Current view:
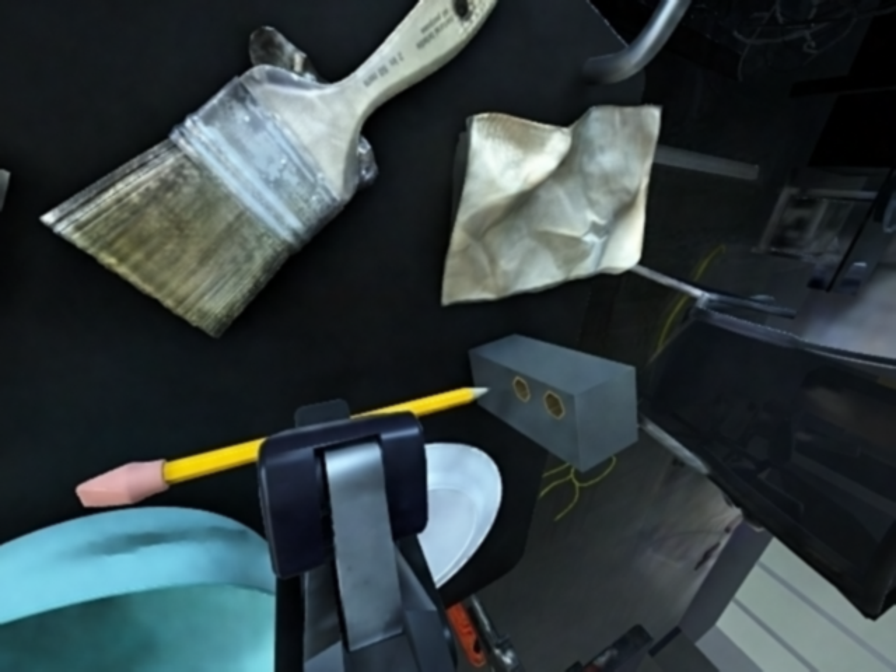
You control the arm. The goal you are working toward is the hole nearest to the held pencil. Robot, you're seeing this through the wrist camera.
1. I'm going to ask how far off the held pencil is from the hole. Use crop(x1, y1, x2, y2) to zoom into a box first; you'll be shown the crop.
crop(450, 290, 590, 430)
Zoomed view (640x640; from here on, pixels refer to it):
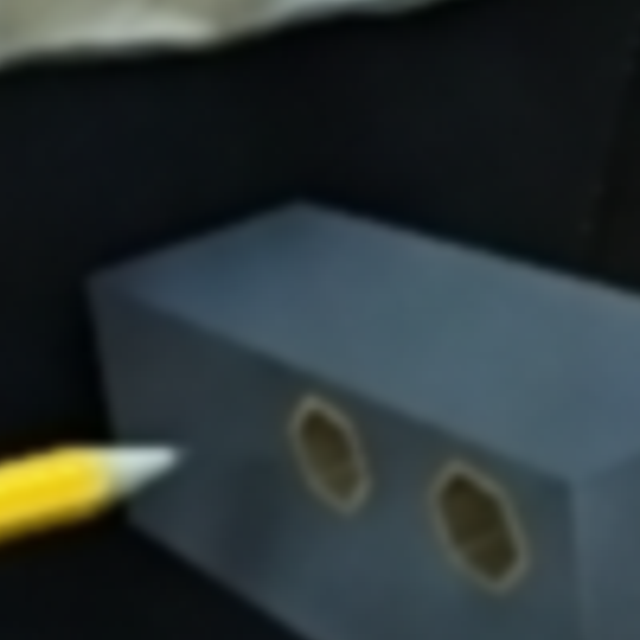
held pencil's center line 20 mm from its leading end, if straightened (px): (44, 512)
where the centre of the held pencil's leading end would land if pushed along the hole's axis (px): (309, 404)
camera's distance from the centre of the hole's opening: 20.7 cm

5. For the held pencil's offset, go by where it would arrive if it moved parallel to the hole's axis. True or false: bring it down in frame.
True
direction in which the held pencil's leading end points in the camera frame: [0.88, -0.15, 0.46]
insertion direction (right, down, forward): [0.88, -0.28, 0.39]
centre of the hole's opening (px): (329, 455)
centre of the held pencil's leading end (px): (189, 453)
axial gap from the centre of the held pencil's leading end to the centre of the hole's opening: 18 mm
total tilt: 9°
